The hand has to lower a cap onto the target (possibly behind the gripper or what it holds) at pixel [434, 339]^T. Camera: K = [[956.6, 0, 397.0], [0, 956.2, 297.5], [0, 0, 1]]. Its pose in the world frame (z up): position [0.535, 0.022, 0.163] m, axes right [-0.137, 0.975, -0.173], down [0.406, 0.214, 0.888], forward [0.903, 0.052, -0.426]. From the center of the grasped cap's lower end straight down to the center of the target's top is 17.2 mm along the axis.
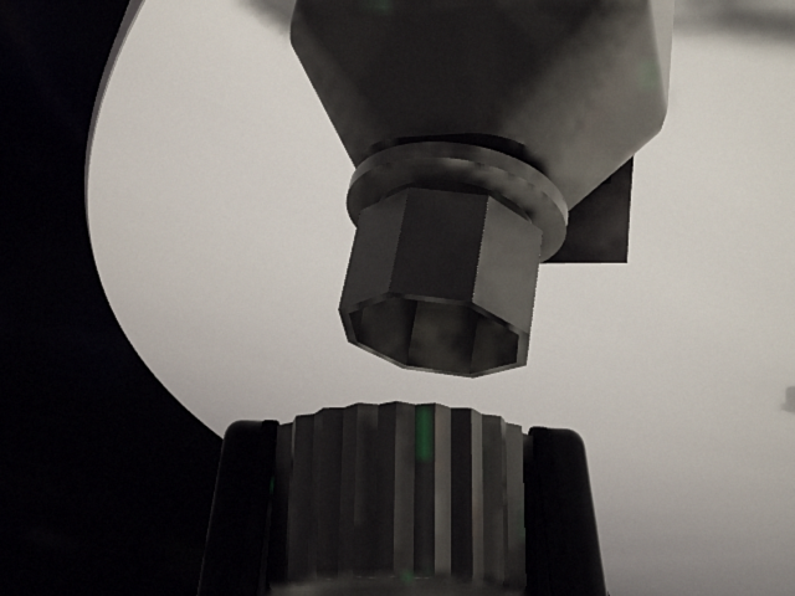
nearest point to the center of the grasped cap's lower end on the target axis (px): [413, 459]
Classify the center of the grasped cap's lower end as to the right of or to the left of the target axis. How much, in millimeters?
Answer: left, 1.8 mm
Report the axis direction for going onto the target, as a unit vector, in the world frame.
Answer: [0.00, 0.00, -1.00]
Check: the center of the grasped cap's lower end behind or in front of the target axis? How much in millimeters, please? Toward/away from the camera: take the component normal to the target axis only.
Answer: in front, 4.7 mm
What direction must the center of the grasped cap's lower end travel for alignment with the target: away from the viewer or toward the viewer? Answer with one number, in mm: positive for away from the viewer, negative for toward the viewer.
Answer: +4.7
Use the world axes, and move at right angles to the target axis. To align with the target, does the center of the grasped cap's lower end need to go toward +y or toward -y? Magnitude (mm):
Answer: +y, 2.2 mm
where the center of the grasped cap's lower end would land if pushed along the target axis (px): [423, 323]
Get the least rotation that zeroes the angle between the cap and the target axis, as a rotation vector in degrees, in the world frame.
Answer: [9, 2, 0]
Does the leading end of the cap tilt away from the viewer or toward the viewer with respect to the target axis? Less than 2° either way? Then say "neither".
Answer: neither
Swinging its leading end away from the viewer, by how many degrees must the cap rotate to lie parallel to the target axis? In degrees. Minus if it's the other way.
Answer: -1
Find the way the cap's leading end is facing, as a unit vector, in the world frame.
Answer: [0.04, -0.15, -0.99]
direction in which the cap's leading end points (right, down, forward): [0.02, -0.89, 0.45]
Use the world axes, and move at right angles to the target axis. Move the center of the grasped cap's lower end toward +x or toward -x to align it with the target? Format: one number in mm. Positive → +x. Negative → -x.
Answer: +4.5
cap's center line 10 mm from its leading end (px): [400, 527]
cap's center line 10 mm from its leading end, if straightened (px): [387, 526]
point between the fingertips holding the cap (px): [401, 459]
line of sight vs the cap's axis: 72°
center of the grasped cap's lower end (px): [401, 447]
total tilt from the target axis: 9°
